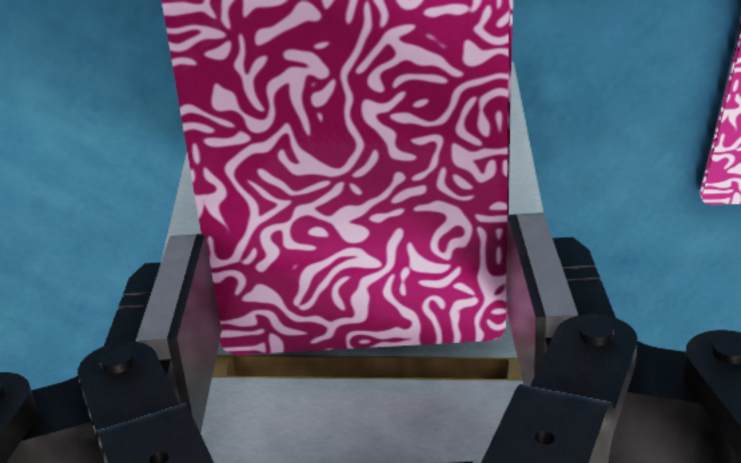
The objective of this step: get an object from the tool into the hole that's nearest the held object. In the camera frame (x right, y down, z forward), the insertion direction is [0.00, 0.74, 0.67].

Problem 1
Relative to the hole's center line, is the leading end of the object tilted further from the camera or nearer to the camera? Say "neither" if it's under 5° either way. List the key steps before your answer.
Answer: If it were straight, the object would be seen about 44° from end-on
It's seen about 55° from end-on
Its rear end leans 55 - 44 = 11° further from the camera, so its leading end points nearer to the camera
Final answer: Nearer
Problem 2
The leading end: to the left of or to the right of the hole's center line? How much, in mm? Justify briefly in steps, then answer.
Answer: Leading end at (364, 343), hole at (368, 367)
Gap along the axis ≈ 7.1 mm
Pushed straight in, it lands at (364, 367)
Its miss has a component of 3.6 px to the left
Scale that way ≈ 4.83 px/mm
Offset = 3.6 / 4.83 = 0.7 mm
Final answer: Left, 0.7 mm
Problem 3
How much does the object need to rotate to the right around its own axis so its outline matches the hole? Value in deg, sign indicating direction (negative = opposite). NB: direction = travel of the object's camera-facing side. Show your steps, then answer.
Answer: Across its leading end, its midline runs from (229, 350) to (501, 336)
Matched to the hole, that would run from (229, 349) to (501, 337)
So it's rolled about 1° to the right
Final answer: -1
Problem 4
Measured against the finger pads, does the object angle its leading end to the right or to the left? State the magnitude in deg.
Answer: Left, 1°
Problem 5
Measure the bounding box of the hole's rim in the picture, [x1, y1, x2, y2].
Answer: [225, 356, 508, 378]
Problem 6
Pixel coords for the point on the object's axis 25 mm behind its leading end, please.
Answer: (357, 236)
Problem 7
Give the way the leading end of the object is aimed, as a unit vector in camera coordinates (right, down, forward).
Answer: [0.06, 0.85, 0.52]
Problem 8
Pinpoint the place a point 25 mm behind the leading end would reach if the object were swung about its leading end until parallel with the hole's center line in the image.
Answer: (365, 250)
